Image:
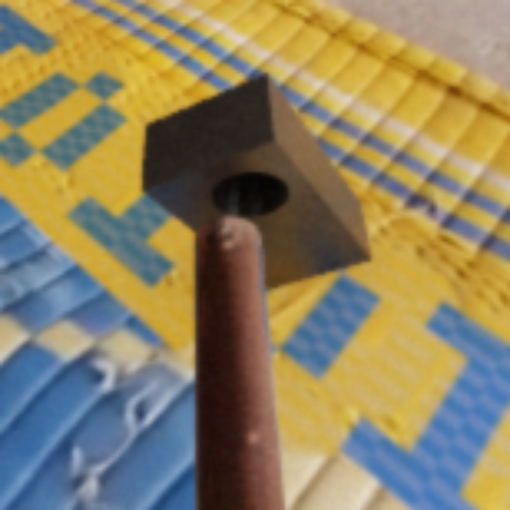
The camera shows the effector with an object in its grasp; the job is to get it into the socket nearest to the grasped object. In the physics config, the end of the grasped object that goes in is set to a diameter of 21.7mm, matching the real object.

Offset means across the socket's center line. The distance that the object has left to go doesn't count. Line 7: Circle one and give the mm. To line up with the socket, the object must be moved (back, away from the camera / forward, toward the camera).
Forward, toward the camera, 8 mm
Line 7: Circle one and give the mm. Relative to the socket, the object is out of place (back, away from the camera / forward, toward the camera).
Back, away from the camera, 8 mm
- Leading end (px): [227, 234]
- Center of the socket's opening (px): [250, 195]
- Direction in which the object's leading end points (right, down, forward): [-0.07, -0.77, 0.64]
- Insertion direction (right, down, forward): [-0.06, -0.79, 0.62]
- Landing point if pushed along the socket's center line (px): [226, 210]
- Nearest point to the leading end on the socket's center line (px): [251, 219]
